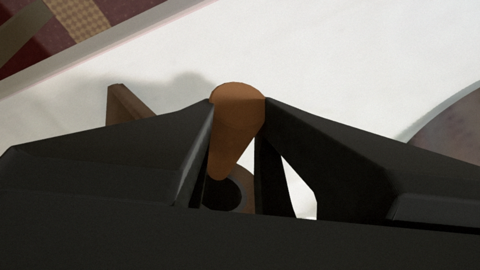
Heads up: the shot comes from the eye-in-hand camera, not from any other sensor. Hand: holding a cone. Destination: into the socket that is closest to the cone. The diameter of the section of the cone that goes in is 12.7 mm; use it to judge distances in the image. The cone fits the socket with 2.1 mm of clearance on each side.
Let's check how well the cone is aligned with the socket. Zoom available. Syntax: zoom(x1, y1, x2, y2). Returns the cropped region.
zoom(110, 50, 300, 240)
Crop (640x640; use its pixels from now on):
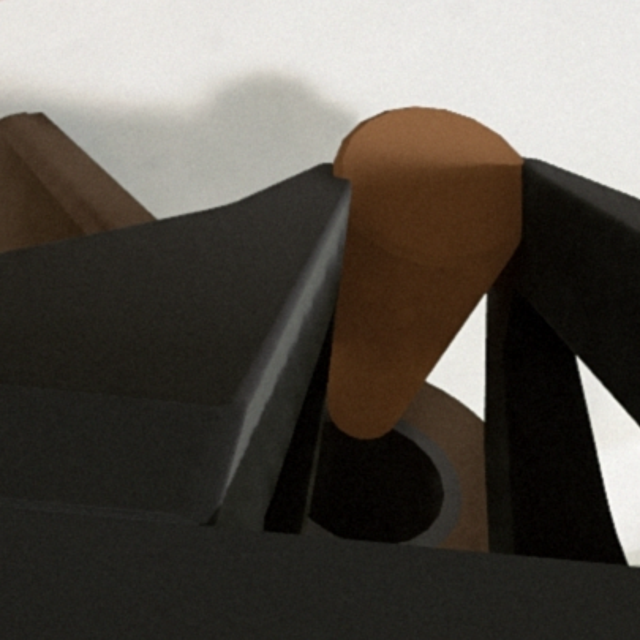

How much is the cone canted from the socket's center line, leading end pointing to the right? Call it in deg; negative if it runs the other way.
0

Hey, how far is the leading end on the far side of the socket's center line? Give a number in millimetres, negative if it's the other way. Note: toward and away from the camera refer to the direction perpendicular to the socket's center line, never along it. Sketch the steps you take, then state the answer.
Leading end at [362, 413], socket at [365, 479]
Gap along the axis ≈ 1.3 mm
Pushed straight in, it lands at [359, 421]
Its miss has a component of 52.9 px further from the camera
Scale that way ≈ 6.7 px/mm
Offset = 52.9 / 6.7 = 7.9 mm
Answer: 7.9

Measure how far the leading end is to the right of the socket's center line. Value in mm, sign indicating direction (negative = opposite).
-2.7

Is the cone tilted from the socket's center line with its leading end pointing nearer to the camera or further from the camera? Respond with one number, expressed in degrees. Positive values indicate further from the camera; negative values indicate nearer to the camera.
16
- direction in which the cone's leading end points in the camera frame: [-0.21, 0.57, 0.80]
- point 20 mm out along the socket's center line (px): [415, 340]
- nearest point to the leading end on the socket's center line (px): [368, 471]
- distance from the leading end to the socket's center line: 8.4 mm
